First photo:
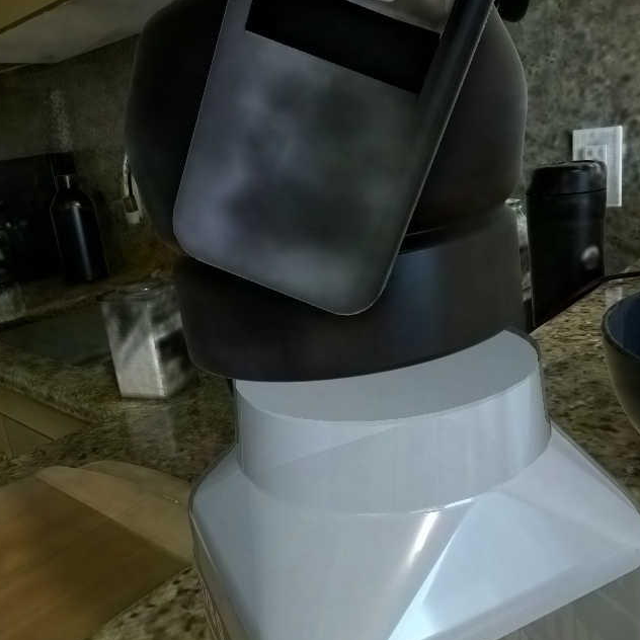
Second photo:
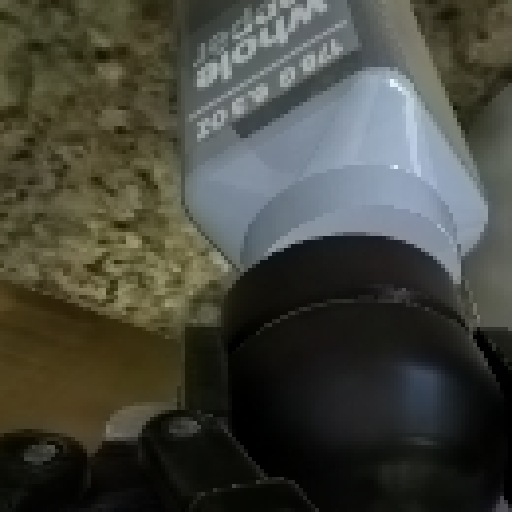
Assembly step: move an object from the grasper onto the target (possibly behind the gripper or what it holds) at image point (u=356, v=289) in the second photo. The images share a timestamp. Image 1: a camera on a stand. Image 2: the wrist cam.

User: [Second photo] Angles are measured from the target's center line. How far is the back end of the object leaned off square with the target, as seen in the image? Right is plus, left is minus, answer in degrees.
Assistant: -2°

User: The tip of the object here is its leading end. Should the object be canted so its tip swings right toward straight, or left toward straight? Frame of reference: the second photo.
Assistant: Left

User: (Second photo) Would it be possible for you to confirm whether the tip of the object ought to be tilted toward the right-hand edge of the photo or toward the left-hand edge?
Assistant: It ought to be tilted toward the left-hand edge.

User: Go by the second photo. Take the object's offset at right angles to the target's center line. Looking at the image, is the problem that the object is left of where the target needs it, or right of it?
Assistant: It's left of it.

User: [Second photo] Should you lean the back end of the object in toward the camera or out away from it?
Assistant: toward

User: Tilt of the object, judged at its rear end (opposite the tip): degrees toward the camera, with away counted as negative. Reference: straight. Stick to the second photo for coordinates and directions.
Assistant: -2°

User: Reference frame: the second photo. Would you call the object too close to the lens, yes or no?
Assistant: No

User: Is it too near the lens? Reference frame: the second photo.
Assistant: No
